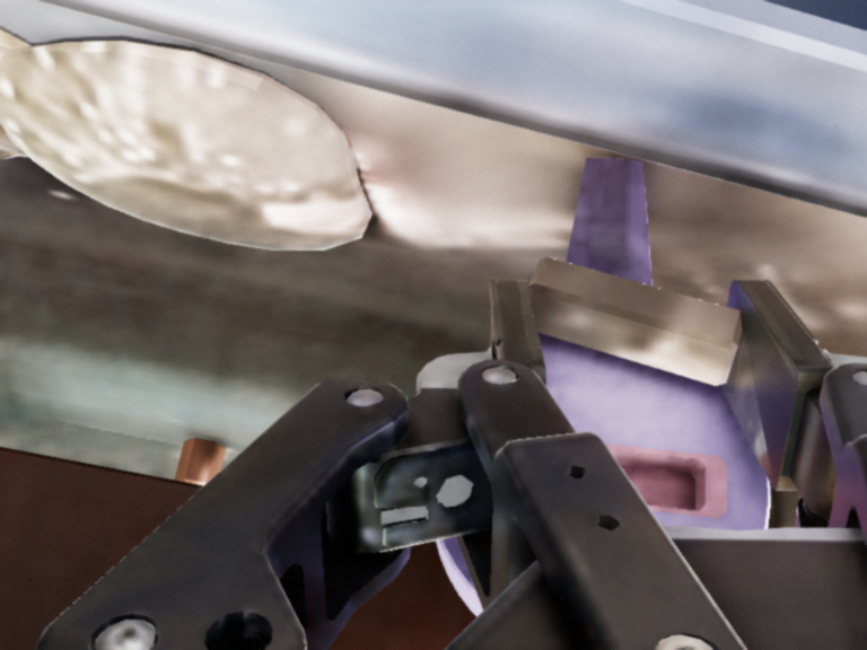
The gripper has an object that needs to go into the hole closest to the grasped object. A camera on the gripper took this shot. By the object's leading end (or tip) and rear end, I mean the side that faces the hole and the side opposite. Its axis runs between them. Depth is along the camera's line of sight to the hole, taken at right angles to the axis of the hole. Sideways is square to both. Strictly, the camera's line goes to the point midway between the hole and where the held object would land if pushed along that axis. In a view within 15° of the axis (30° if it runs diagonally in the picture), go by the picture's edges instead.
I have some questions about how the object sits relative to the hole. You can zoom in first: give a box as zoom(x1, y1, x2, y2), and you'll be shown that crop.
zoom(350, 190, 810, 650)
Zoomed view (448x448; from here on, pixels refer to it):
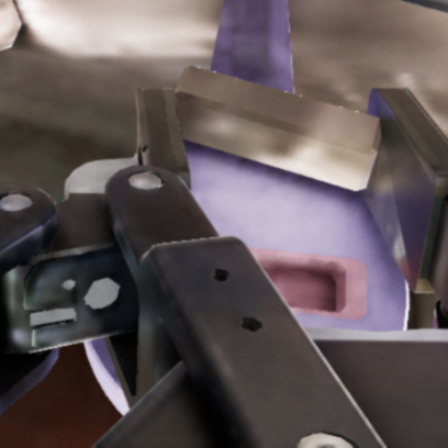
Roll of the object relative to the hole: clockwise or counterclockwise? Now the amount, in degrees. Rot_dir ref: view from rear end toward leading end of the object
Clockwise, 14 degrees
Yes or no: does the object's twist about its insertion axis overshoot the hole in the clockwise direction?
Yes
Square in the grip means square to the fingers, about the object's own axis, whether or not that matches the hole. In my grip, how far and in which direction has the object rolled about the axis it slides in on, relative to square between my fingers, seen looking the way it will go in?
21° clockwise
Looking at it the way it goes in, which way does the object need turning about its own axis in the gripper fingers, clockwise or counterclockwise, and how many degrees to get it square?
21° counterclockwise
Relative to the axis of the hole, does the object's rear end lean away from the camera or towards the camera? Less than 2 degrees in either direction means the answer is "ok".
Away
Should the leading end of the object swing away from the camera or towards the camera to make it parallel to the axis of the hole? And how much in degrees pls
Away, 9 degrees
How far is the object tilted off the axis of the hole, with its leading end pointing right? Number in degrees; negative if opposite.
3
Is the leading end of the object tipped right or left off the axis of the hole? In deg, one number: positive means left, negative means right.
-3
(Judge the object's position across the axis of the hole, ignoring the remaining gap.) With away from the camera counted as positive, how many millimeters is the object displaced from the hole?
25.4 mm
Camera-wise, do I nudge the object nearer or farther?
nearer
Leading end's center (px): [270, 149]
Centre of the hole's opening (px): [239, 275]
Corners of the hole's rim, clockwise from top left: [138, 239], [345, 262], [345, 313], [132, 288]
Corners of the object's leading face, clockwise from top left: [184, 105], [372, 160], [363, 196], [170, 138]
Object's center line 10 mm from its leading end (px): [277, 118]
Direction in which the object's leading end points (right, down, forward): [0.04, 0.58, 0.81]
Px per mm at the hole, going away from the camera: 5.1
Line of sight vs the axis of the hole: 18 degrees
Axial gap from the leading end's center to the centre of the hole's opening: 3.6 mm
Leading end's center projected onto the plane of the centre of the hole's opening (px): [267, 156]
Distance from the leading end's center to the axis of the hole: 25.5 mm
